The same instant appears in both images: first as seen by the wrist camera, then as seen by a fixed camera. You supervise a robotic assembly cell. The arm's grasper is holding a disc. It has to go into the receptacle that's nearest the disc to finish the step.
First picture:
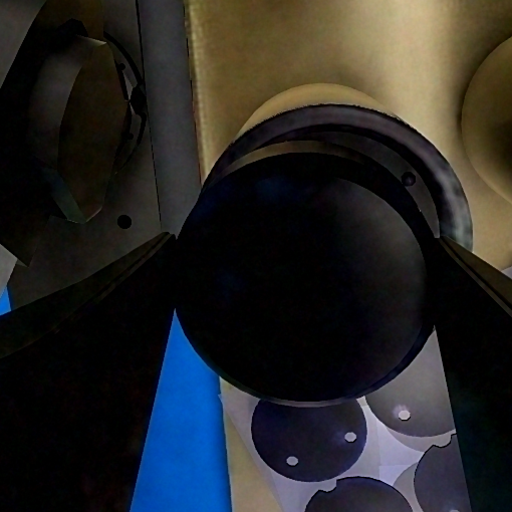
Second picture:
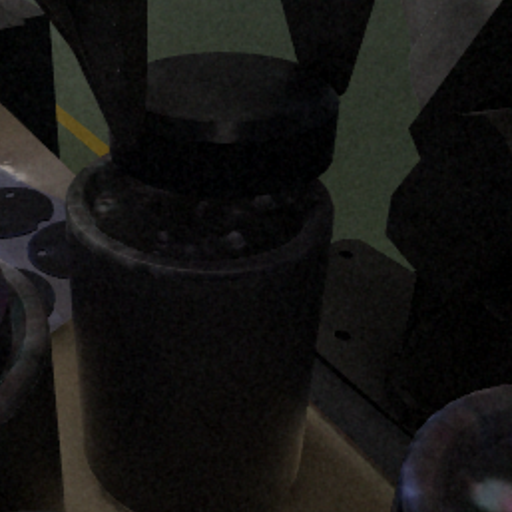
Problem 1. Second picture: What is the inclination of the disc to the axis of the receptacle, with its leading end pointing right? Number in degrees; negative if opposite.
0.4
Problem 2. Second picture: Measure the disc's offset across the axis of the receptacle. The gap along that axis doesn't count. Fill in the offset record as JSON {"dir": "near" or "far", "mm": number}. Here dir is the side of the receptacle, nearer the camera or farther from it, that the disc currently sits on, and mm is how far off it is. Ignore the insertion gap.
{"dir": "far", "mm": 3.4}
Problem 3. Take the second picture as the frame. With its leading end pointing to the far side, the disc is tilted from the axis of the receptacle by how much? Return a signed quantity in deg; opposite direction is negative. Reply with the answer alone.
-1.7
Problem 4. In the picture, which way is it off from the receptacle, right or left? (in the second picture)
right
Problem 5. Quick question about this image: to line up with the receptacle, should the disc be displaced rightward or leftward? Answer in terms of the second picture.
It should be displaced leftward.
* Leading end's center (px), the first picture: (305, 262)
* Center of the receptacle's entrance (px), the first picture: (330, 245)
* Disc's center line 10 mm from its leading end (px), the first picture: (304, 277)
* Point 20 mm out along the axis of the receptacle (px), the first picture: (334, 272)
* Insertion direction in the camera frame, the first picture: [0.06, -0.19, 0.98]
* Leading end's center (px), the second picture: (217, 145)
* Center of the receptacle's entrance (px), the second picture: (195, 192)
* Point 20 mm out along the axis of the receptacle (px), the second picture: (196, 127)
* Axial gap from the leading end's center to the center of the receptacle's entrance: 13.1 mm
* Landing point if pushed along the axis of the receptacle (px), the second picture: (215, 187)
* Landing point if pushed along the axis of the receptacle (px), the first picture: (304, 245)
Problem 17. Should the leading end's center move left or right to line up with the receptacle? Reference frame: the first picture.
Right
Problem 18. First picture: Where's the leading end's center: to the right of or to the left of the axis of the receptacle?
Left
